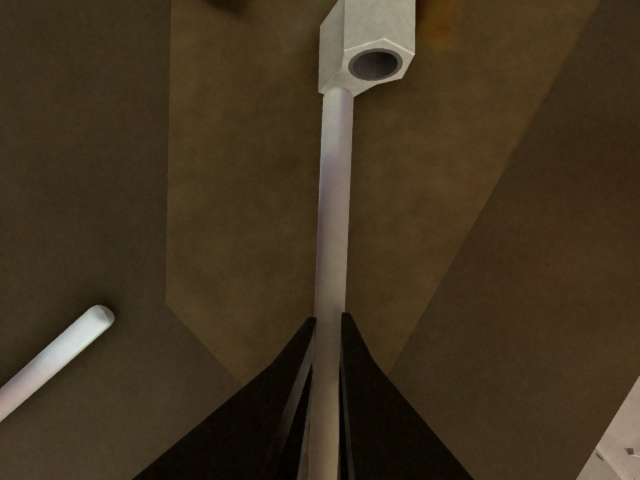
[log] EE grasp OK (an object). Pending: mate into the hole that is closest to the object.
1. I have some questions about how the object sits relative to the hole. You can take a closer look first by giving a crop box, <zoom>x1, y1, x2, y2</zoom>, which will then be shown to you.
<zoom>220, 30, 440, 250</zoom>
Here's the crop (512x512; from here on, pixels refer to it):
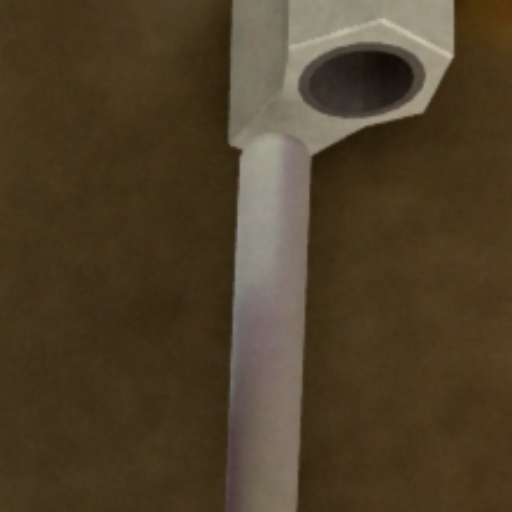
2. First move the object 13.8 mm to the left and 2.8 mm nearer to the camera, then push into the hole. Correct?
No. That move goes the wrong way. Tilt the object's tail end 5° further from the camera, pivoting on its leading end. Shift the object 13.8 mm to the right and 2.8 mm nearer to the camera. Then slide it straight in.
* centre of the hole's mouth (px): (360, 83)
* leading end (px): (275, 148)
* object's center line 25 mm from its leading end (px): (270, 289)
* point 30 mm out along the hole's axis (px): (357, 263)
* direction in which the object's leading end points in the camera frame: [0.05, -0.99, 0.14]
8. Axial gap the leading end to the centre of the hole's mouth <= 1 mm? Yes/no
no
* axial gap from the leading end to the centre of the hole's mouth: 9.1 mm
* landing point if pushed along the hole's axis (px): (277, 96)
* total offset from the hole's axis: 14.1 mm
